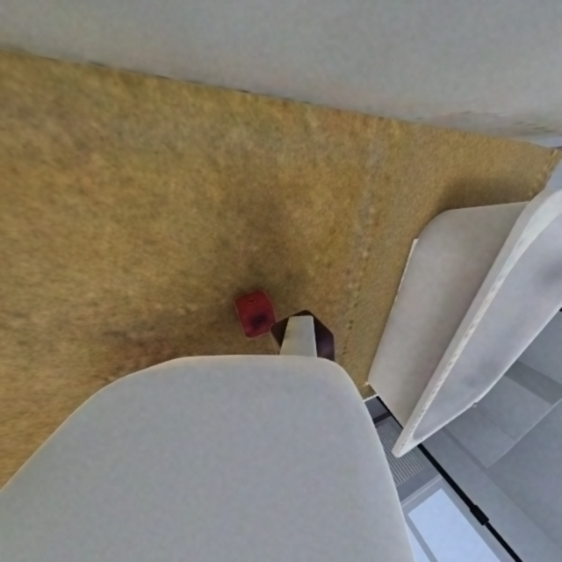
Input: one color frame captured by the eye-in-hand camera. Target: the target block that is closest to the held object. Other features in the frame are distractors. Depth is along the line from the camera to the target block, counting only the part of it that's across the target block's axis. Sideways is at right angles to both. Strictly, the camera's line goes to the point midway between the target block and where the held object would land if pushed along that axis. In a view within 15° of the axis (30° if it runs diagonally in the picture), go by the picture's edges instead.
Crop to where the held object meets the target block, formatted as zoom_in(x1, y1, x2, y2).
zoom_in(230, 270, 340, 380)
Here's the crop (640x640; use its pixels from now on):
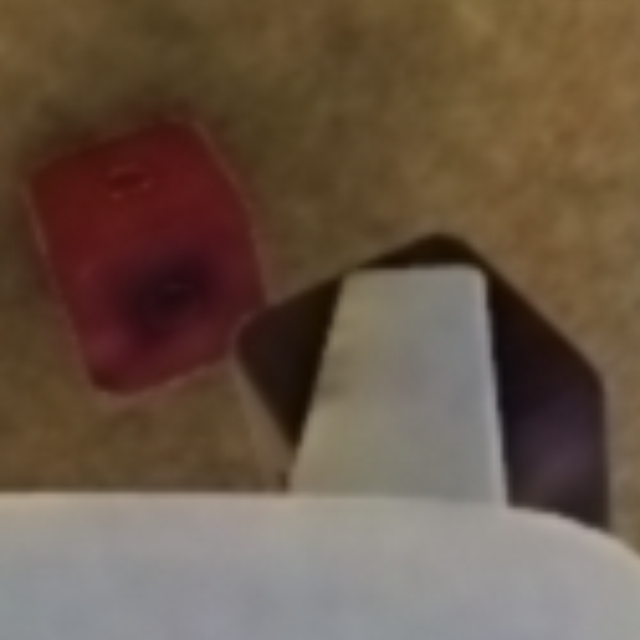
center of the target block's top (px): [173, 309]
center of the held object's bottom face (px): [355, 358]
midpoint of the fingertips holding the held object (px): [429, 394]
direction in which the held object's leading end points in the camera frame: [-0.42, -0.40, 0.82]
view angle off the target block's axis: 41°
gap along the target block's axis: 31.2 mm
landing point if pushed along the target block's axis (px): [277, 239]
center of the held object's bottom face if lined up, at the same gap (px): [235, 440]

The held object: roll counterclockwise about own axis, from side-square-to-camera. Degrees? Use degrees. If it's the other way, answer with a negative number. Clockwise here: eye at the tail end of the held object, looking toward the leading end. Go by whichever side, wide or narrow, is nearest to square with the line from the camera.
-19

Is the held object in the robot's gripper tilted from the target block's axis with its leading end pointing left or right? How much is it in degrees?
left, 3°

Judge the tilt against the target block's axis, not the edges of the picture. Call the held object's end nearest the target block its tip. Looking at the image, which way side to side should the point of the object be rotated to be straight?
Right

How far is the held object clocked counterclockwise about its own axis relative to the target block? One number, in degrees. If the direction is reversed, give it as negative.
1

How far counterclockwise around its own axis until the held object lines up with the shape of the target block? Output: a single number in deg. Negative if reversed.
-1

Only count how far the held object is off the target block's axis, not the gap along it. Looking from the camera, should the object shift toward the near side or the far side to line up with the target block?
Far side
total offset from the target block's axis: 20.3 mm
